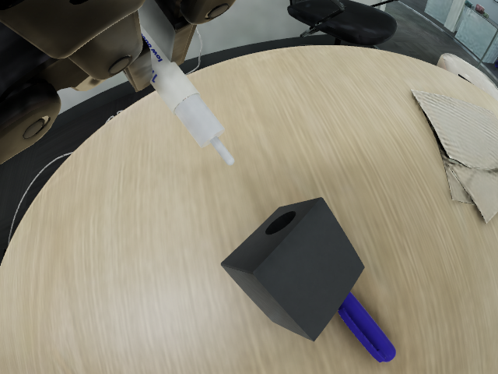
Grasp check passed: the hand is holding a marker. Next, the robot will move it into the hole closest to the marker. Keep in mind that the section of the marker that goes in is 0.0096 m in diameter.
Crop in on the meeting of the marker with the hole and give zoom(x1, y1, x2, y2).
zoom(110, 70, 320, 280)
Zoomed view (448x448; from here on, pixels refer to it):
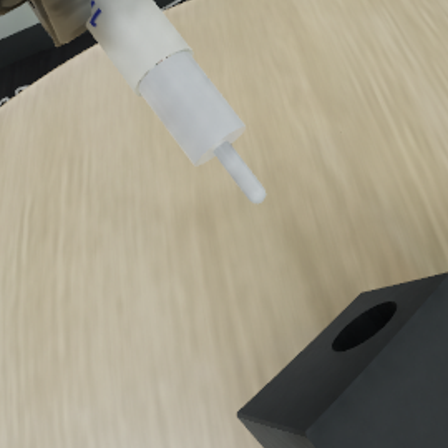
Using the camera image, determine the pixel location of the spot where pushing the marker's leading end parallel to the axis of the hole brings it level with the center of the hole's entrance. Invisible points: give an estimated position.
[360, 335]
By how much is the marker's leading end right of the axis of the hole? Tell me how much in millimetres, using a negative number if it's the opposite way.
-1
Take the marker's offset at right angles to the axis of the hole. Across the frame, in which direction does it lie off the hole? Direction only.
left
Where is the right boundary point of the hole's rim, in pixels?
[395, 302]
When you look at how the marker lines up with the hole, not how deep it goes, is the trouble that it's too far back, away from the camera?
No
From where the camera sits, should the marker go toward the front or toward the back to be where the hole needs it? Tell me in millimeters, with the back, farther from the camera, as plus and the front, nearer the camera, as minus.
+3 mm
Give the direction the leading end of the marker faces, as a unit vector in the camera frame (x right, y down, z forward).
[0.60, 0.79, 0.10]
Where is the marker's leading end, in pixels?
[262, 201]
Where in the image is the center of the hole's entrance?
[364, 326]
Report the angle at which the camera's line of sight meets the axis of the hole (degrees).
72°
